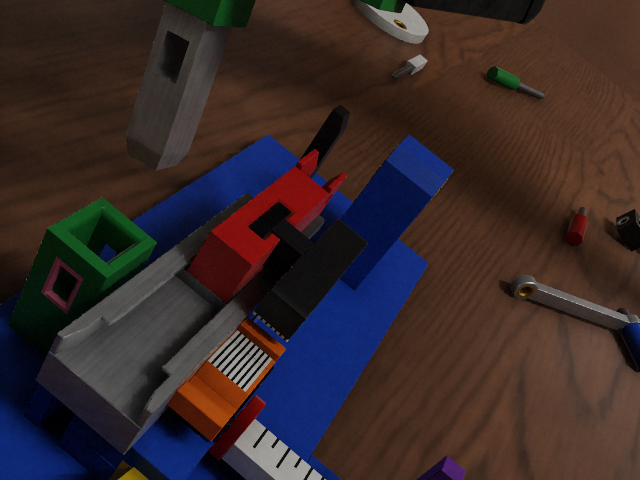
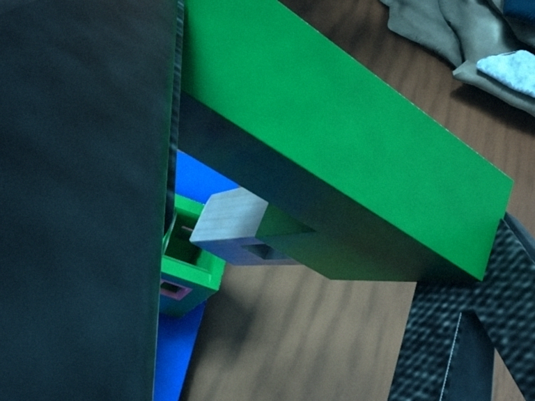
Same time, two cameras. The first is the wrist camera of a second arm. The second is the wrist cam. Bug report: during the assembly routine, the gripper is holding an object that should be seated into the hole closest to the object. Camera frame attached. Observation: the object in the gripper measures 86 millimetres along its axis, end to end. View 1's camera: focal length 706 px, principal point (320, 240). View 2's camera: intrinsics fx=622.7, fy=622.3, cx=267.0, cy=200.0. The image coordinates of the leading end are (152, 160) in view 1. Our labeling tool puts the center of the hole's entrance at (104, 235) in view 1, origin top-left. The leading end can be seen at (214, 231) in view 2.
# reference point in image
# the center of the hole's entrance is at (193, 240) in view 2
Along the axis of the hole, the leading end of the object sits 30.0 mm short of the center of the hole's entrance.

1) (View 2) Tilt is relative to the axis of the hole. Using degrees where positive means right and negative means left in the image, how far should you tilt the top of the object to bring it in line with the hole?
-9°

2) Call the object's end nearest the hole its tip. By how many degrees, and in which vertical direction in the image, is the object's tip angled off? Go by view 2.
13° up

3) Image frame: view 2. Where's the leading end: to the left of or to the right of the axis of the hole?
left

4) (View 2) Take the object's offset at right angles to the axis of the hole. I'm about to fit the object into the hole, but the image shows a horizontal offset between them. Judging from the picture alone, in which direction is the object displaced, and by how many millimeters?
Left, 2.0 mm.

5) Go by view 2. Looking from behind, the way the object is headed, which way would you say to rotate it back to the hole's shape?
Counterclockwise.

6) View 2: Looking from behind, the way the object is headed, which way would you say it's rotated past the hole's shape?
Clockwise.

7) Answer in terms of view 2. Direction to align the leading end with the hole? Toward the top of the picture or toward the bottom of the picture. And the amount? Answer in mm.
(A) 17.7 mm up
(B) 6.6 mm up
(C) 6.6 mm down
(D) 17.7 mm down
B
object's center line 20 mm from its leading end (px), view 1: (172, 99)
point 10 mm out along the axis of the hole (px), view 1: (115, 213)
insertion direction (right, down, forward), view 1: [-0.49, 0.66, 0.57]
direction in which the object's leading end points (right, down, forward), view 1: [-0.38, 0.84, 0.39]
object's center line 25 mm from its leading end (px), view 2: (259, 225)
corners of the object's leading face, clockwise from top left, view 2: (204, 202), (239, 221), (223, 260), (187, 241)
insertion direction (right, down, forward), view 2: [-0.36, 0.34, 0.87]
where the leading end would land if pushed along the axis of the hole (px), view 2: (186, 260)
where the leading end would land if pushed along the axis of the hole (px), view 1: (119, 227)

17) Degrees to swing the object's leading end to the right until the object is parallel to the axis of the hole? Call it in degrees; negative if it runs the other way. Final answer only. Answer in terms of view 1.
-7

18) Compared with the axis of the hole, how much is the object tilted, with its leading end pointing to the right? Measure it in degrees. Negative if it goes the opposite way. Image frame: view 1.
7

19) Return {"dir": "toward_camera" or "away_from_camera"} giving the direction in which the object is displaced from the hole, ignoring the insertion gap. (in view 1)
{"dir": "away_from_camera"}

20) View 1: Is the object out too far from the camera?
Yes
